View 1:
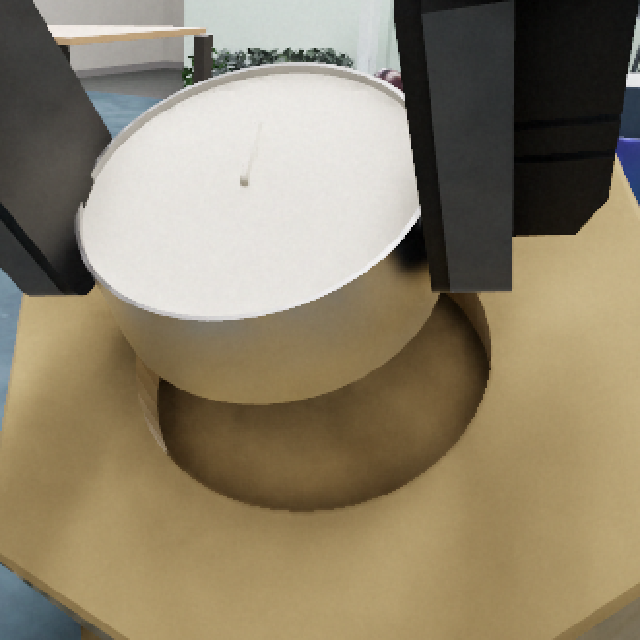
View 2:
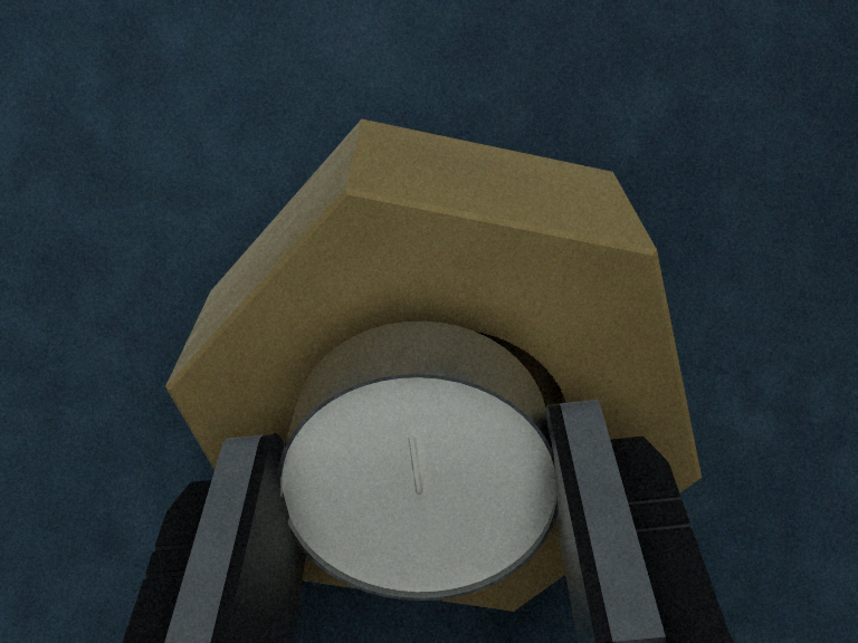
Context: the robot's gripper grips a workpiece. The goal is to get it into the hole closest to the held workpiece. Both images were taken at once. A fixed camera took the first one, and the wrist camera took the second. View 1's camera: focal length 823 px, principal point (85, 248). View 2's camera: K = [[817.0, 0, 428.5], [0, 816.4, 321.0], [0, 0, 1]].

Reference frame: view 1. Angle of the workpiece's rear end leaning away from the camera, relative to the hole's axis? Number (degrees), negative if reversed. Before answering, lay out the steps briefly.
If it were straight, the workpiece would be seen about 38° from end-on
It's seen about 42° from end-on
Its rear end leans 42 - 38 = 4° away from the camera, so its leading end points towards the camera
Answer: +4
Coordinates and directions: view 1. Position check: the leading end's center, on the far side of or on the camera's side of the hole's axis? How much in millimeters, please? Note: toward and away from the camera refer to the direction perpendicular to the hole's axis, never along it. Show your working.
View 1: leading end at (270, 266), hole at (299, 342)
View 2: leading end at (420, 432), hole at (443, 436)
Let g be the gap along the axis, d the offset away from view 1's camera, and s the offset to the right in view 1
s ≈ -0.2 mm
In view 1 it looks 9.4 mm out along the axis: 0.55 g + 0.84 d = 9.4
In view 2 it looks -0.7 mm out along the axis: 0.62 g - 0.69 d - 0.36 s = -0.7
Solving: g = 6.5 mm, d = 6.9 mm
Answer: 6.9 mm to the far side
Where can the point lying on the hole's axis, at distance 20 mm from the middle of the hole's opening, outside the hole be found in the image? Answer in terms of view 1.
(262, 238)
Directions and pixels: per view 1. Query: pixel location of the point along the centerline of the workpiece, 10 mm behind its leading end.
(252, 208)
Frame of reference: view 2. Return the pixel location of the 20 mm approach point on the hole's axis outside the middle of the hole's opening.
(446, 526)
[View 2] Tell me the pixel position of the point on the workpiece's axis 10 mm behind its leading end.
(419, 473)
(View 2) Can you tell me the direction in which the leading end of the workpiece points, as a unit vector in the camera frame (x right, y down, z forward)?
[0.01, -0.45, 0.89]
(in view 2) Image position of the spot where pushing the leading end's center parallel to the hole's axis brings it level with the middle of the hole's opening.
(421, 406)
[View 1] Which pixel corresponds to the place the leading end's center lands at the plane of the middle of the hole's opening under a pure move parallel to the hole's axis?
(281, 297)
